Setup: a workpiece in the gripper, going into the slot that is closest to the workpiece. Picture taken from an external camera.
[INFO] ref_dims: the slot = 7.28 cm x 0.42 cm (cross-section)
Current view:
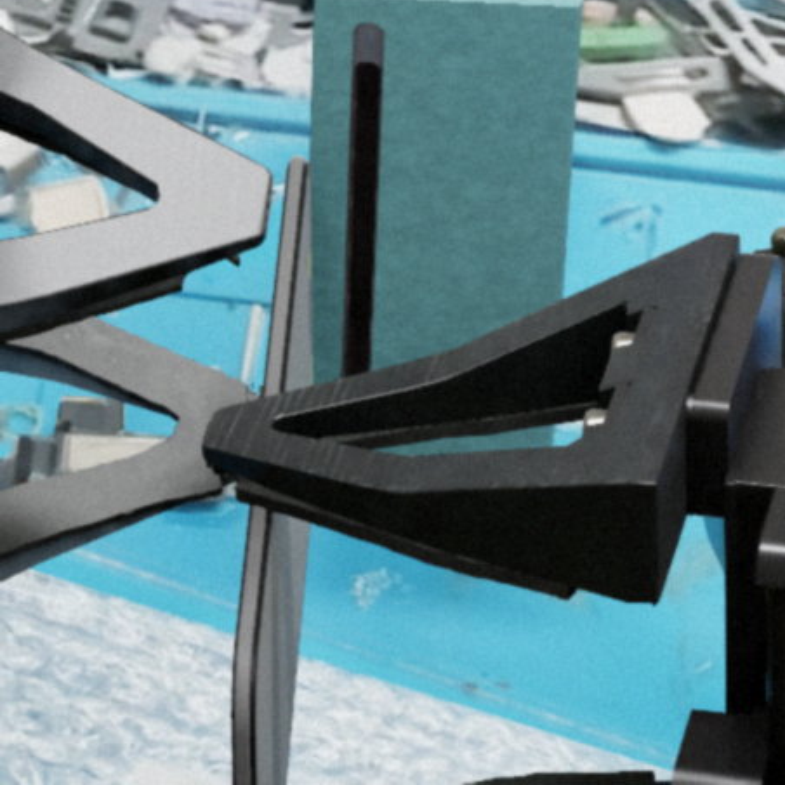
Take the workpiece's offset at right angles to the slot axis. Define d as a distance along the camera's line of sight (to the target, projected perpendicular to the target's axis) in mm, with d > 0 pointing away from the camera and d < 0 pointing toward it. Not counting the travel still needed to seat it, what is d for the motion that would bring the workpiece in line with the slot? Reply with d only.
-14.2
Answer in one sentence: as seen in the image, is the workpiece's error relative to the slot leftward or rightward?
Its error is leftward.
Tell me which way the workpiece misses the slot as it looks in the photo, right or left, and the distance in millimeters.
Left, 8.9 millimeters
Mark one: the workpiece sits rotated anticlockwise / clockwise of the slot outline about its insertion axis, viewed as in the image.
anticlockwise
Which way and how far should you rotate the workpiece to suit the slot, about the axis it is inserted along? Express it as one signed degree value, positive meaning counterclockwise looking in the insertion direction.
-2.0°
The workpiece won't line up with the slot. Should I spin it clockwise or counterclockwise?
Spin it 2.0° clockwise.
